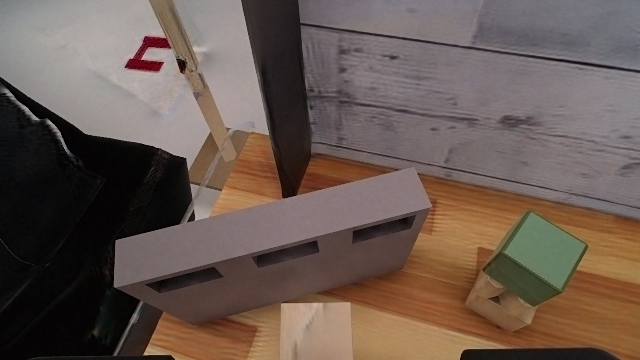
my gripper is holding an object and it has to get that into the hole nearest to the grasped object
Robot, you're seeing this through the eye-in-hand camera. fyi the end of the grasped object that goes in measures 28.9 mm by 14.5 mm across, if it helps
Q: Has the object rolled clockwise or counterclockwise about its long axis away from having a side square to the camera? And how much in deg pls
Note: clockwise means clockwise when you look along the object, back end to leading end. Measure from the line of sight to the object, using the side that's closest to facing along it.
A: 1° counterclockwise

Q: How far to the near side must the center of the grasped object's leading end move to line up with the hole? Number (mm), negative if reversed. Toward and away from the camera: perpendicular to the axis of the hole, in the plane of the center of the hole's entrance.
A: -3.6

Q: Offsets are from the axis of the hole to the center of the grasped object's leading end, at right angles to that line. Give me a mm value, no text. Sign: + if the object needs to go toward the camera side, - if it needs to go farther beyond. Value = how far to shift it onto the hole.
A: -3.6

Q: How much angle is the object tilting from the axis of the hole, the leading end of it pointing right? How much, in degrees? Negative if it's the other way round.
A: 13

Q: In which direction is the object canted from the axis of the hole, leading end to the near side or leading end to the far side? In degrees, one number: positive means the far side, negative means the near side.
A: -5

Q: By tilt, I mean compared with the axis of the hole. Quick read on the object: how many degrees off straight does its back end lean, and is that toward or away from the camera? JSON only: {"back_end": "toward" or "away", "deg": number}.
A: {"back_end": "away", "deg": 5}

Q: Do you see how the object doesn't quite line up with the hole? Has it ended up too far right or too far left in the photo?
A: It's ended up too far right.

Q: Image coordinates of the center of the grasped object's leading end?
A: (316, 304)

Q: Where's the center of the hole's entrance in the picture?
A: (286, 254)

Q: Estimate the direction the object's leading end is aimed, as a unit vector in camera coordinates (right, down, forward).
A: [-0.01, -0.89, 0.45]

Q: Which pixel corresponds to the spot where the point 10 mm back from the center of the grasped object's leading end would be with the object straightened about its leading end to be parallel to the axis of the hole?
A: (321, 328)

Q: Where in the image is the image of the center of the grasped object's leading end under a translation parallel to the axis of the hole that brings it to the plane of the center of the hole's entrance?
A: (302, 247)

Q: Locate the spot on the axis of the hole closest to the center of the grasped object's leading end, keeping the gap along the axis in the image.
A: (298, 311)

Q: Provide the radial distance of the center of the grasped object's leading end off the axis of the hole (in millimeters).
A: 8.6
